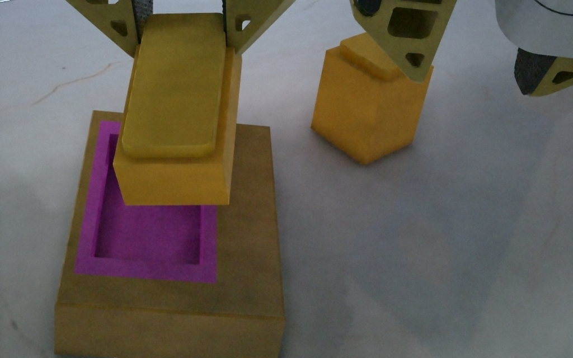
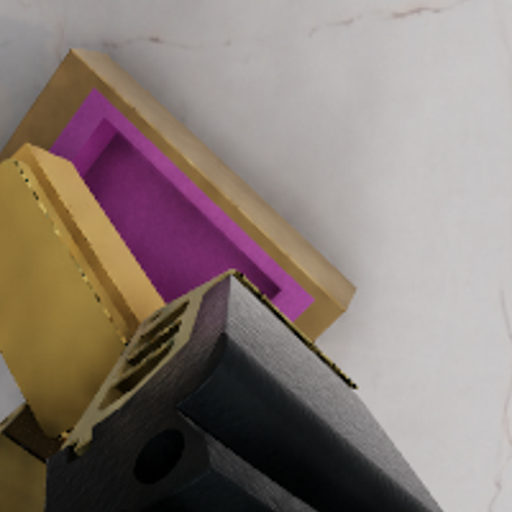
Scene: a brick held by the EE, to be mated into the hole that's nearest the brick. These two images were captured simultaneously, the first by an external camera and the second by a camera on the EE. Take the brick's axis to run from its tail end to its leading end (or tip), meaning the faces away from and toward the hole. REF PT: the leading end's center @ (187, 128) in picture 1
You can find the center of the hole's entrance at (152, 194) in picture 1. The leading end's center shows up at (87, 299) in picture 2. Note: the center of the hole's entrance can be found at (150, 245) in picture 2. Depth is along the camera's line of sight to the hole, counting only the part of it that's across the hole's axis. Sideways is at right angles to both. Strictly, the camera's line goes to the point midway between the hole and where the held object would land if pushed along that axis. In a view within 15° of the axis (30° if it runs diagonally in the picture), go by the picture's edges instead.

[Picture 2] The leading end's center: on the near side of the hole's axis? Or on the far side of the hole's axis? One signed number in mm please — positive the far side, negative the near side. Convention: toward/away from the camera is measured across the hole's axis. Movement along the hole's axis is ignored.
8
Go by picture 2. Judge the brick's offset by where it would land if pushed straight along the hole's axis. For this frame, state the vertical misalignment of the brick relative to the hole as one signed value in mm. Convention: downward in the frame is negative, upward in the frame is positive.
-6 mm
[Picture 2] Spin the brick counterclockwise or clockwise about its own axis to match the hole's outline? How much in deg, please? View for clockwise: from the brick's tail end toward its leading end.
counterclockwise, 5°
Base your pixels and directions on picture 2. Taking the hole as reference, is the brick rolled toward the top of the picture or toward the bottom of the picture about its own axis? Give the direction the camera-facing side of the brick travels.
down
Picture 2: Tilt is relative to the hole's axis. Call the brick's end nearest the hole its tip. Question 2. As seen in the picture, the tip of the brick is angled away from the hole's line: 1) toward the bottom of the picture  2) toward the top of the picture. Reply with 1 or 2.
1
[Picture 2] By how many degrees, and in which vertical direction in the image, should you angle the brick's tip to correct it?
16° up
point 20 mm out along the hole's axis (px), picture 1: (157, 146)
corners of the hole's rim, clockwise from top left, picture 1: (109, 133), (205, 142), (203, 265), (90, 256)
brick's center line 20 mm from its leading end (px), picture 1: (178, 83)
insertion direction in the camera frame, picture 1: [-0.15, 0.79, 0.59]
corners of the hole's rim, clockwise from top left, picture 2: (104, 116), (282, 289), (195, 373), (38, 205)
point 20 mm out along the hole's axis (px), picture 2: (114, 261)
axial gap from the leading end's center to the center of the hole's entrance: 26 mm
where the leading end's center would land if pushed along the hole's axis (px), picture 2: (137, 275)
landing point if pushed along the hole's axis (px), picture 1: (180, 191)
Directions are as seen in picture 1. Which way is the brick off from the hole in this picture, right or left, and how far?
Right, 9 mm
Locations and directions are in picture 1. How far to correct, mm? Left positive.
9 mm
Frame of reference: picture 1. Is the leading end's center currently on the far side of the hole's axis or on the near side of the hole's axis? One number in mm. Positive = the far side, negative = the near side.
3
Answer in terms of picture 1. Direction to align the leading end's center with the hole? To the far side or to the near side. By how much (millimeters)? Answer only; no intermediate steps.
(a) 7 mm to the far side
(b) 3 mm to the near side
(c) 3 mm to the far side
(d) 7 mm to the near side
b
